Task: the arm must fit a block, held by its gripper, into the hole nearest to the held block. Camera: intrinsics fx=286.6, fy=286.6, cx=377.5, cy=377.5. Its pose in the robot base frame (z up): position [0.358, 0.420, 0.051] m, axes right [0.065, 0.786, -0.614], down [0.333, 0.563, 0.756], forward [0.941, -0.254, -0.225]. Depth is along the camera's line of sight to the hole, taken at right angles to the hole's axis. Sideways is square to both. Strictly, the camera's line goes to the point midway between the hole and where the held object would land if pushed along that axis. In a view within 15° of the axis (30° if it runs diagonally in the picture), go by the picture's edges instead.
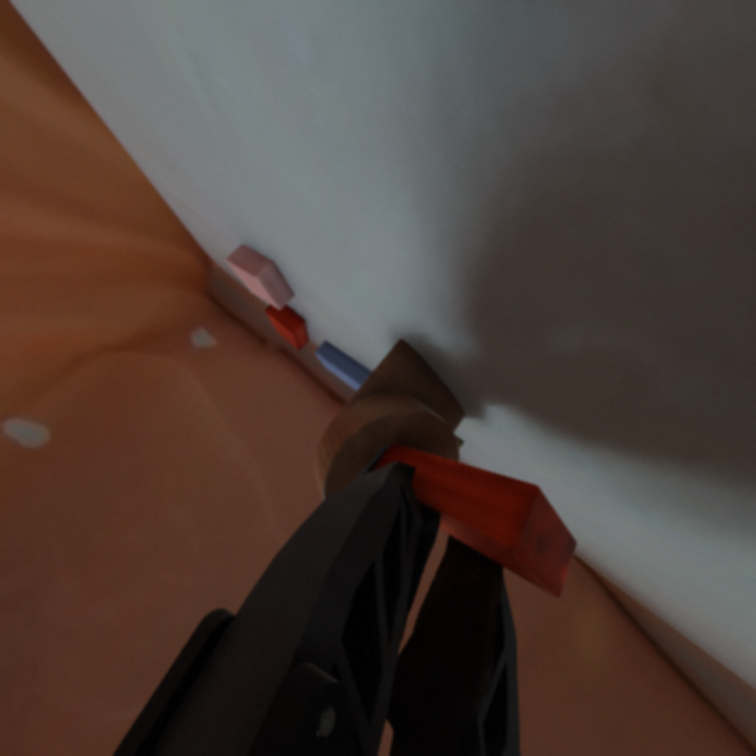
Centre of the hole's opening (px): [397, 478]
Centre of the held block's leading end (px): [400, 477]
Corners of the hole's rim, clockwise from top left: [388, 446], [430, 478], [405, 506], [359, 478]
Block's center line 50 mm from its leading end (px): [516, 529]
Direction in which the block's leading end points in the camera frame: [-0.54, 0.02, 0.84]
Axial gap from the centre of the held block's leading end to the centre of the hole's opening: 3.6 mm
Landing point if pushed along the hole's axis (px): [397, 472]
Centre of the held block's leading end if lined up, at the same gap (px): [401, 483]
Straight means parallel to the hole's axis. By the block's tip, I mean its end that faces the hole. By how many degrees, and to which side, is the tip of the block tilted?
20° to the left
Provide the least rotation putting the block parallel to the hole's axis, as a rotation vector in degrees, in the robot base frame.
[14, 16, -5]
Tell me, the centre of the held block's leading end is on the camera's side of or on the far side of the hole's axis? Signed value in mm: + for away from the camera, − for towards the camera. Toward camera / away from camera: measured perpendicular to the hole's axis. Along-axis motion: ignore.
-2.8
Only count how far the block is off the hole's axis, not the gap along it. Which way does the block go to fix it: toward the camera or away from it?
Away from the camera, 2.8 mm.
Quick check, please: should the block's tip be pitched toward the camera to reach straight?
Yes
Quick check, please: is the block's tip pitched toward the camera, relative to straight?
No
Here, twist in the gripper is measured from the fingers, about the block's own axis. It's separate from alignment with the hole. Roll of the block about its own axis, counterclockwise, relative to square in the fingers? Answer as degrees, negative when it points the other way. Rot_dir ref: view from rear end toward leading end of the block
2
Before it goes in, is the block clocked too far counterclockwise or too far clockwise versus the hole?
clockwise
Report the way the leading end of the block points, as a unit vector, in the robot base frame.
[0.76, -0.63, 0.16]
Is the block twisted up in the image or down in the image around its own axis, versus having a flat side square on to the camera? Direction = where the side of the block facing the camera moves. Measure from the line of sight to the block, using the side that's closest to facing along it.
Up
